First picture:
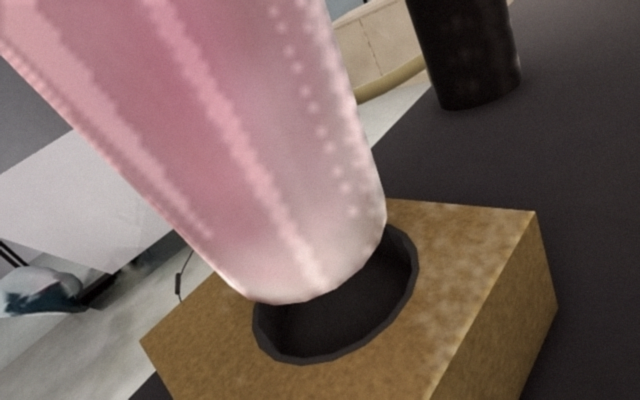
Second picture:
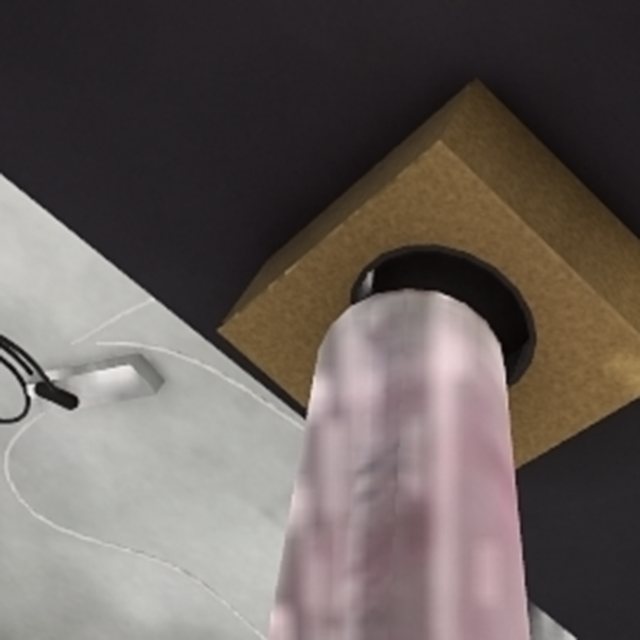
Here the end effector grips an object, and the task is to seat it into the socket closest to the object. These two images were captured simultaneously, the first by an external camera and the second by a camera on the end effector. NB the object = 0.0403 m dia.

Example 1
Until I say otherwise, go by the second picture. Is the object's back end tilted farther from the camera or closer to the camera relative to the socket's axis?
closer

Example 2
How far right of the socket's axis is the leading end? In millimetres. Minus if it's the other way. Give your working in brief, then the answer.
Leading end at (410, 370), socket at (441, 326)
Gap along the axis ≈ 17.4 mm
Pushed straight in, it lands at (432, 323)
Its miss has a component of 9.0 px left
Scale that way ≈ 4.34 px/mm
Offset = 9.0 / 4.34 = 2.1 mm
Answer: -2.1

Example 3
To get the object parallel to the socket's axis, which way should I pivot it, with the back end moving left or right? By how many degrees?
left, 12°

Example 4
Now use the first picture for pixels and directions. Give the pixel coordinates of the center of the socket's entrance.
(330, 280)

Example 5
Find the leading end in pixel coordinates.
(299, 222)

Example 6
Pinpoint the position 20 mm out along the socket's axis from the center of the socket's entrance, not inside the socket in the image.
(291, 219)

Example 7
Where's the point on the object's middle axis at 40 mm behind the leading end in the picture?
(204, 62)

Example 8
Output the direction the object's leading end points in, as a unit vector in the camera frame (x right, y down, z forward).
[0.32, 0.66, 0.68]

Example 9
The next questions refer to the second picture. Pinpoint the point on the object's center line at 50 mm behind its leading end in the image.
(404, 528)

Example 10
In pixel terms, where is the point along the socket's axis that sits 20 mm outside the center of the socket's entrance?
(416, 381)

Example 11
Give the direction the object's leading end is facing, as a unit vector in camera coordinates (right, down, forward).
[-0.02, -0.40, 0.92]

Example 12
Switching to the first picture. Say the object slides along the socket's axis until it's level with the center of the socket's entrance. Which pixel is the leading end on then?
(331, 274)
